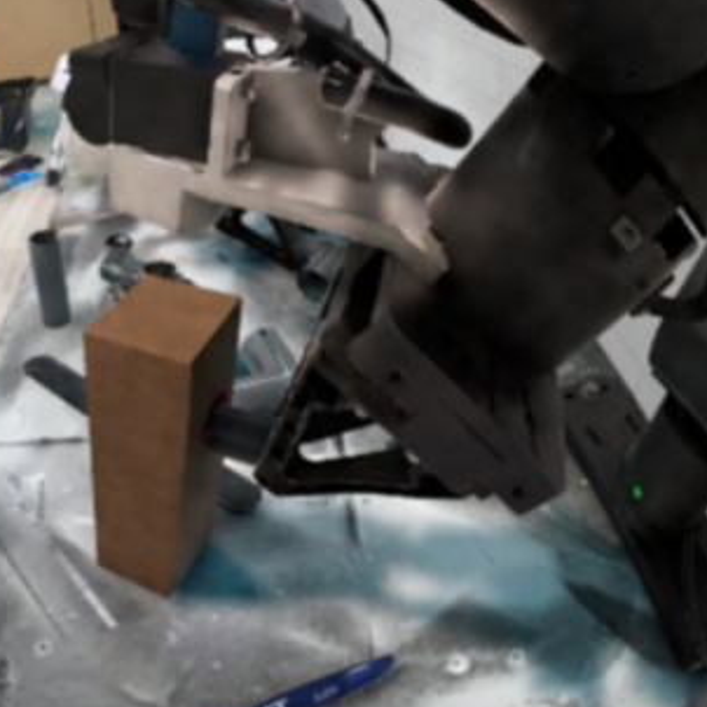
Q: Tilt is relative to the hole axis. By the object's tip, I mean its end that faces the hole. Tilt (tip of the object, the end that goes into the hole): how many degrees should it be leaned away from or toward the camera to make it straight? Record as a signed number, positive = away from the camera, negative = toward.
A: -5°

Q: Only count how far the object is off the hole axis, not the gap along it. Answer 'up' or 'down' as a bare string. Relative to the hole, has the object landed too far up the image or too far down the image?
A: down

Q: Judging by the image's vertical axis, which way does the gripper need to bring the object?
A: Up
